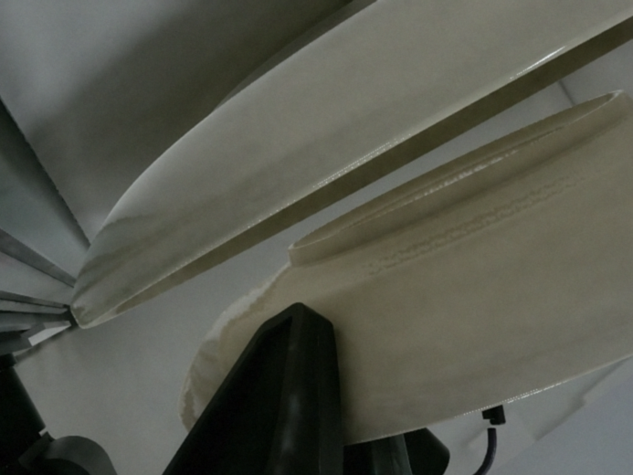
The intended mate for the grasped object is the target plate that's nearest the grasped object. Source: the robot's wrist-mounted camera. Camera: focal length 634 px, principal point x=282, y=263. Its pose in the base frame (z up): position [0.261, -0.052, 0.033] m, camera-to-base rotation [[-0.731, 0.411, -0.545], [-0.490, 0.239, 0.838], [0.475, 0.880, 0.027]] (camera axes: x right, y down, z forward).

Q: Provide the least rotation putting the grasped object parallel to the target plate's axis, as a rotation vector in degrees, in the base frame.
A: [3, 0, 0]
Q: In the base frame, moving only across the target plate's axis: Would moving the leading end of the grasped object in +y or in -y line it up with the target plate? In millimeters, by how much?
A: 7.9 mm -y
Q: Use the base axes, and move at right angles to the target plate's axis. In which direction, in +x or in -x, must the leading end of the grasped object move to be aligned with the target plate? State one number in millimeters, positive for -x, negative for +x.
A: -13.4
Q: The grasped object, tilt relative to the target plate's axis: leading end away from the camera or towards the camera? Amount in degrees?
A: 2° towards
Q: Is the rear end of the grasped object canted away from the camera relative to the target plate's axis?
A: yes
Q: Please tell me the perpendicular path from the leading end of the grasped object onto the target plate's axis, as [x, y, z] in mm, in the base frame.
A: [13.4, -7.9, 0.0]
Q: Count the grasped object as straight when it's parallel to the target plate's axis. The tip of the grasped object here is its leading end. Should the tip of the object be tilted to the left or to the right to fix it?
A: The tip should be tilted to the left.
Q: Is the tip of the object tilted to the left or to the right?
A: The tip is tilted to the right.
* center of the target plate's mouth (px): x=418, y=151
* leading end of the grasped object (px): x=441, y=173
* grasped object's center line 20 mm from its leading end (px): x=469, y=233
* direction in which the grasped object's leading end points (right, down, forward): [-0.44, -0.89, -0.07]
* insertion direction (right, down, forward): [-0.47, -0.88, -0.03]
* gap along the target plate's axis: 8.7 mm
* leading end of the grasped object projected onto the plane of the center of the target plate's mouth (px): x=427, y=147
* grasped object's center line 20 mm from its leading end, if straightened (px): x=472, y=232
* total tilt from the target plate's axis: 3°
